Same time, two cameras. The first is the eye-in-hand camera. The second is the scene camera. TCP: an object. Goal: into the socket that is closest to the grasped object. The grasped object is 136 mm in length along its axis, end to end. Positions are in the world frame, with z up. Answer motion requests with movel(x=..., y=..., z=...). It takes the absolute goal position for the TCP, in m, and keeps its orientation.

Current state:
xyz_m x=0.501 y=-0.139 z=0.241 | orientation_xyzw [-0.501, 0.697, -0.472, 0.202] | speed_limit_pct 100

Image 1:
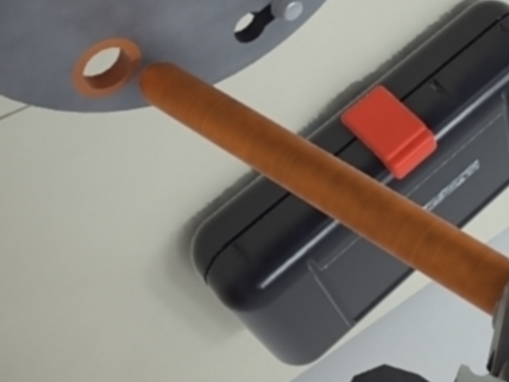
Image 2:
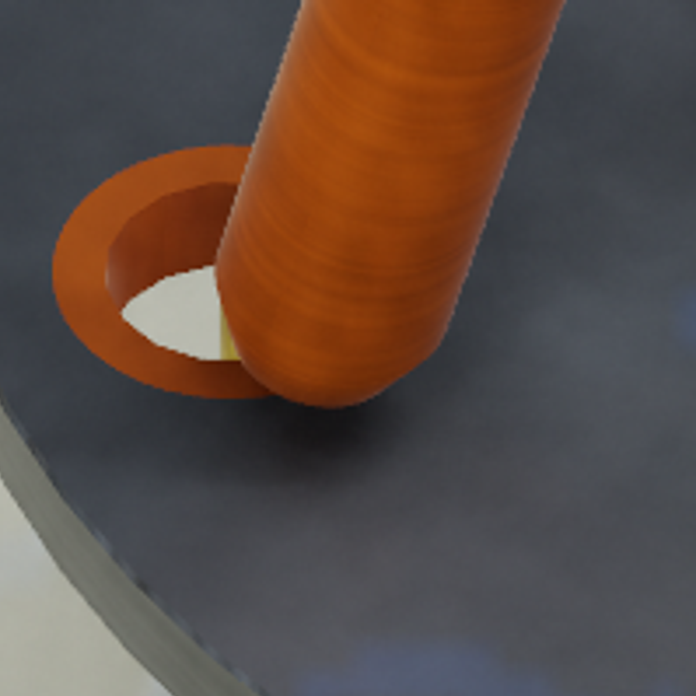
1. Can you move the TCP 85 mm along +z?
movel(x=0.501, y=-0.139, z=0.326)
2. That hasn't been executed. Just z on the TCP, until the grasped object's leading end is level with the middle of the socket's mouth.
movel(x=0.501, y=-0.139, z=0.237)
